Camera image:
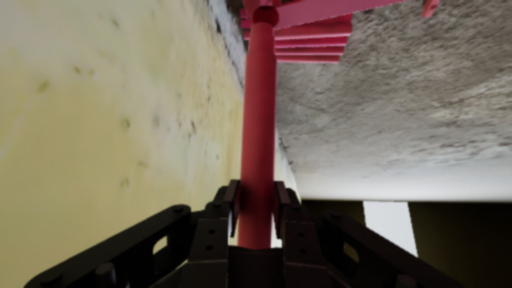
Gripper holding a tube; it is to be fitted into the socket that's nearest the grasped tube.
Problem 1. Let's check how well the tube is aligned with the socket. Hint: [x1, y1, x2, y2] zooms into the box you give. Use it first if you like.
[200, 0, 330, 130]
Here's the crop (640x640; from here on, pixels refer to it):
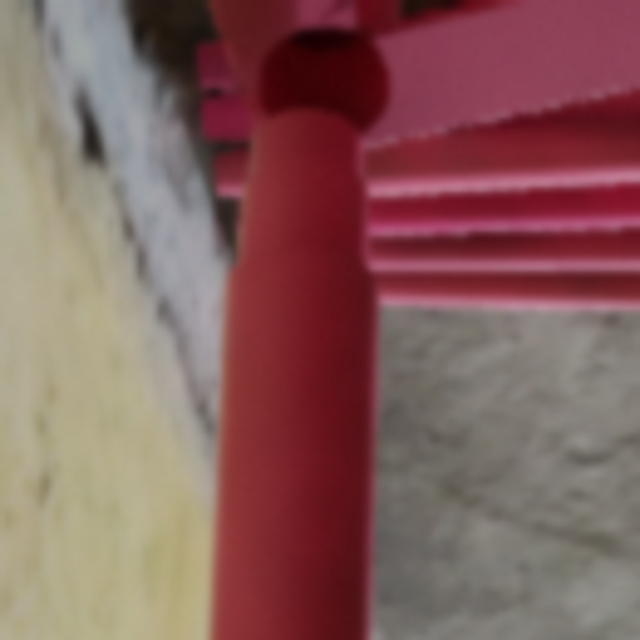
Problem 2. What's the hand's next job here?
Swing the tube's back end 13° closer to the camera, pivoting on its leading end. Move the tube 2 mm right and 5 mm closer to the camera. Then push it straight in.
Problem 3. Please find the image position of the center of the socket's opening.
[323, 88]
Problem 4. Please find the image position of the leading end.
[306, 146]
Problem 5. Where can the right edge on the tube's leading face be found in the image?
[362, 147]
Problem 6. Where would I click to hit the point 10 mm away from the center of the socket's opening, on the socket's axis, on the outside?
[322, 135]
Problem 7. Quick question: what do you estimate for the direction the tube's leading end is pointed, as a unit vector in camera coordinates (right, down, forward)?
[0.04, -0.99, 0.12]
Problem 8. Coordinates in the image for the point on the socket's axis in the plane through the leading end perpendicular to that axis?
[322, 122]
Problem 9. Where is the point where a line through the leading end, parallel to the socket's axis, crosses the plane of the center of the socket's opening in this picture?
[308, 113]
